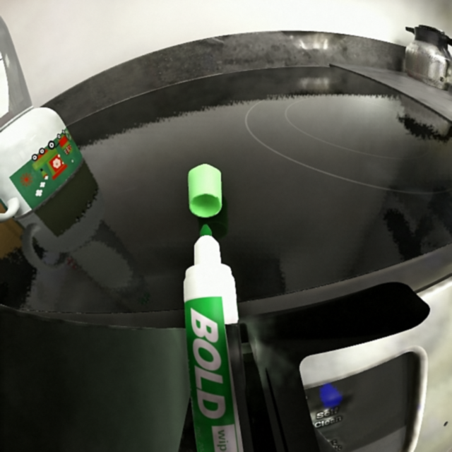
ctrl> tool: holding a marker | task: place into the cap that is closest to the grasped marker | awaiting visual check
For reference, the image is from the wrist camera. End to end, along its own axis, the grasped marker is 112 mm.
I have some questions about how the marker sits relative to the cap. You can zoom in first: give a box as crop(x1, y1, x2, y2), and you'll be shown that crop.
crop(120, 110, 320, 310)
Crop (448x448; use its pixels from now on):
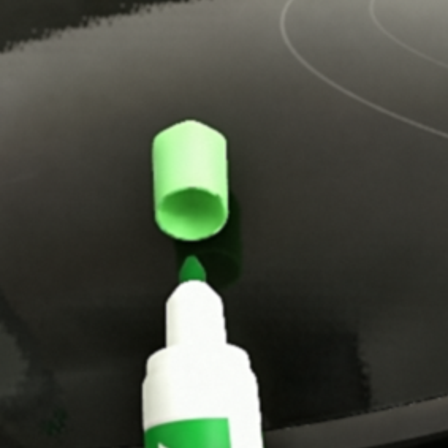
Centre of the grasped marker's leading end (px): [191, 257]
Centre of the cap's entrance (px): [191, 214]
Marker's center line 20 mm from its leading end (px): [198, 366]
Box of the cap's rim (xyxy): [158, 189, 224, 238]
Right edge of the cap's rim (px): [225, 213]
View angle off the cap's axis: 42°
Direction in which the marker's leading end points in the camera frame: [-0.10, -0.84, 0.53]
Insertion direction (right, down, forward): [-0.09, -0.73, 0.68]
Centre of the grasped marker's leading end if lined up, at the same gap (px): [194, 285]
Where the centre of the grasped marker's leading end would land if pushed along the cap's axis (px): [188, 187]
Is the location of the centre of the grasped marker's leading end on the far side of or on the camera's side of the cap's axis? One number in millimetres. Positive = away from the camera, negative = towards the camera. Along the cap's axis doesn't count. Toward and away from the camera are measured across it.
-7.5
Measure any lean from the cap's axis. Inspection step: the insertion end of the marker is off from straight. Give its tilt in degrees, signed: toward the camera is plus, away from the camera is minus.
11°
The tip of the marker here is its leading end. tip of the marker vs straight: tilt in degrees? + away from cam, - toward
-11°
